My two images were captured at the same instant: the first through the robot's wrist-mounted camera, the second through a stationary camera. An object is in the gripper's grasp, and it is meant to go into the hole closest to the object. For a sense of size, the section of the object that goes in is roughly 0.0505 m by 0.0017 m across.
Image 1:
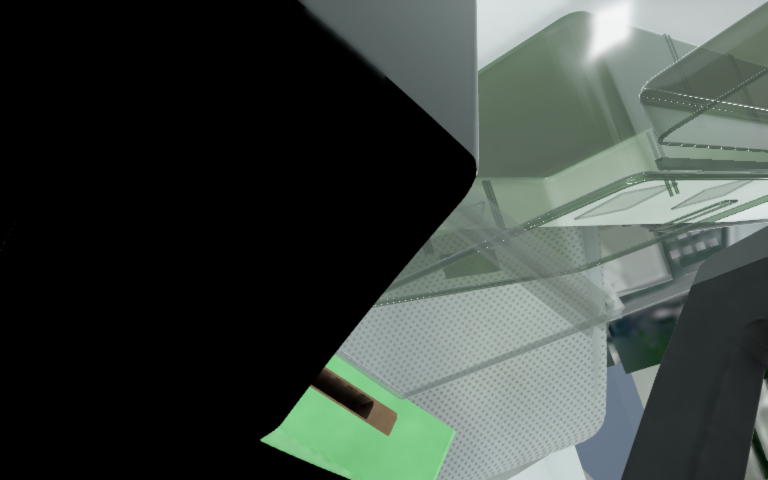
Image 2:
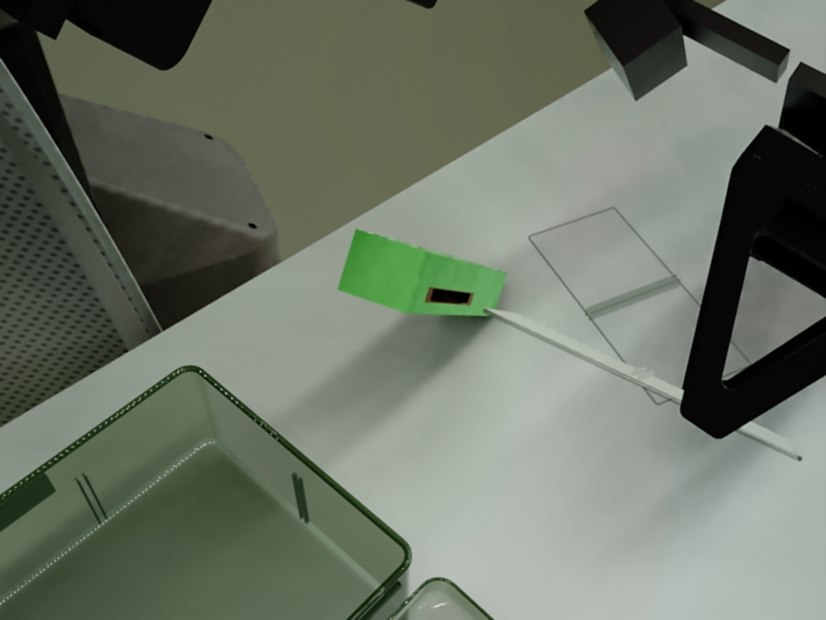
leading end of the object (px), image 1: [299, 326]
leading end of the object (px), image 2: [500, 312]
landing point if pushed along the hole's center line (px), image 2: [451, 296]
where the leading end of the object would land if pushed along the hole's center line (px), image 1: [268, 346]
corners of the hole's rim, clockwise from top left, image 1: [164, 266], [374, 401], [365, 419], [152, 283]
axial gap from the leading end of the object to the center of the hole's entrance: 19 mm
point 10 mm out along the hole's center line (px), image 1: [283, 335]
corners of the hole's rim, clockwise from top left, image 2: [433, 288], [470, 293], [467, 304], [430, 301]
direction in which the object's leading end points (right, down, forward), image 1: [-0.52, 0.36, 0.78]
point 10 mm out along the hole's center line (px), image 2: [476, 305]
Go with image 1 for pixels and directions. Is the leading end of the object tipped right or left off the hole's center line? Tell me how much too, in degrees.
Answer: left, 6°
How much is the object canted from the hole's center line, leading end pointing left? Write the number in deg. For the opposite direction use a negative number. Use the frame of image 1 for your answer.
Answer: +6
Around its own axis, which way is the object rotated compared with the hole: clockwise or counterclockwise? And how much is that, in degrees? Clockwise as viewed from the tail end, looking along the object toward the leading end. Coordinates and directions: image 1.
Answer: 0°
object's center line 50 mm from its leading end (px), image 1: [455, 228]
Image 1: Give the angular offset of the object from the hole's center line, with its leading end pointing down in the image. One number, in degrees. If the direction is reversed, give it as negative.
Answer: +4
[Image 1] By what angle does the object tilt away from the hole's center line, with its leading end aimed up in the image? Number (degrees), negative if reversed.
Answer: -4
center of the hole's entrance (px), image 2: [451, 297]
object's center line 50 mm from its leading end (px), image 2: [629, 372]
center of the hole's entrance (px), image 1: [268, 345]
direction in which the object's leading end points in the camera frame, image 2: [-0.85, -0.41, 0.32]
